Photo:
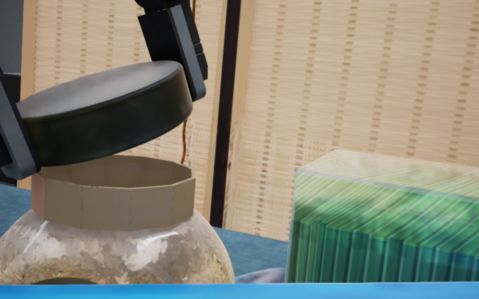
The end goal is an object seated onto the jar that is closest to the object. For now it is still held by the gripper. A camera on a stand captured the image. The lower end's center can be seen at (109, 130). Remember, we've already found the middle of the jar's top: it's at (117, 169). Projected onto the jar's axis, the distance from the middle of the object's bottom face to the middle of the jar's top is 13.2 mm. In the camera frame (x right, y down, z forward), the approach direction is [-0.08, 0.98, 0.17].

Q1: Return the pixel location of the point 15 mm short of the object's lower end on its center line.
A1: (96, 92)
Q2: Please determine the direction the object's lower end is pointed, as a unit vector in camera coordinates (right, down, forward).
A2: [0.23, 0.91, 0.34]
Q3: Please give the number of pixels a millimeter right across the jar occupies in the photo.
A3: 2.8
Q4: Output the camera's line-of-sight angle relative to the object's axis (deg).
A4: 76°
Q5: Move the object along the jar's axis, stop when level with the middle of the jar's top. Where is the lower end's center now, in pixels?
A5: (108, 164)
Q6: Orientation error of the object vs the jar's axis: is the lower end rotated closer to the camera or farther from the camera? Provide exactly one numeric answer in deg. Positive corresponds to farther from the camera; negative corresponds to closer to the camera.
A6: 7
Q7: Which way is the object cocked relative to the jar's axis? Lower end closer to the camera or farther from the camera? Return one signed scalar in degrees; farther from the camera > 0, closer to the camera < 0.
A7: 7
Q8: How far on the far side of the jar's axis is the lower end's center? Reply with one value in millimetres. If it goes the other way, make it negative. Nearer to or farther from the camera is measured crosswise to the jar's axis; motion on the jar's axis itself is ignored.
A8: 7.0
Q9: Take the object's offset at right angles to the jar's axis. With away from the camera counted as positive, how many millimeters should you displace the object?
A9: -7.0 mm
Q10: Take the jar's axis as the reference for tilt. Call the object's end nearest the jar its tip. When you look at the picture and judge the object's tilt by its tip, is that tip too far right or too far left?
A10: The tip is too far right.
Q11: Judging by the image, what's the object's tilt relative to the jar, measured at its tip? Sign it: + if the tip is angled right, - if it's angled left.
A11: 19°
